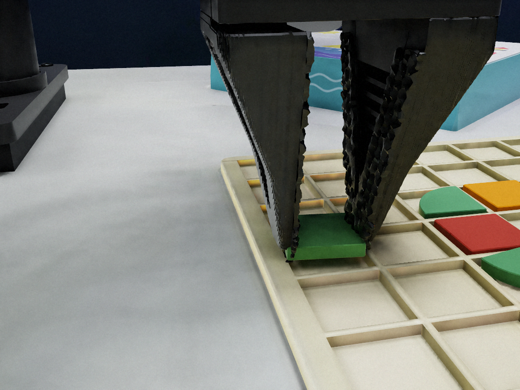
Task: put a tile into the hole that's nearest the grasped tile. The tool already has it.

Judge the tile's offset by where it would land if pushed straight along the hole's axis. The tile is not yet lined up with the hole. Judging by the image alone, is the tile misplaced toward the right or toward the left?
Toward the left
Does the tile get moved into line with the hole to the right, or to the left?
right
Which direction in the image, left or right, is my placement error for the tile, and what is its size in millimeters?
Left, 1 mm
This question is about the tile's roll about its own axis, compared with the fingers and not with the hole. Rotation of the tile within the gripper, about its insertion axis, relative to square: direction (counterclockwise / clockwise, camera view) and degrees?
clockwise, 5°
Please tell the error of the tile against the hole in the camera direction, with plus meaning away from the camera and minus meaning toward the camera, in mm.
+4 mm
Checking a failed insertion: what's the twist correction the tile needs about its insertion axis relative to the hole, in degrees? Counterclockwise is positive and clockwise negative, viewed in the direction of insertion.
7°
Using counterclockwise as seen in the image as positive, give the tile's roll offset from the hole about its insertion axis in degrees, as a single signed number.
-7
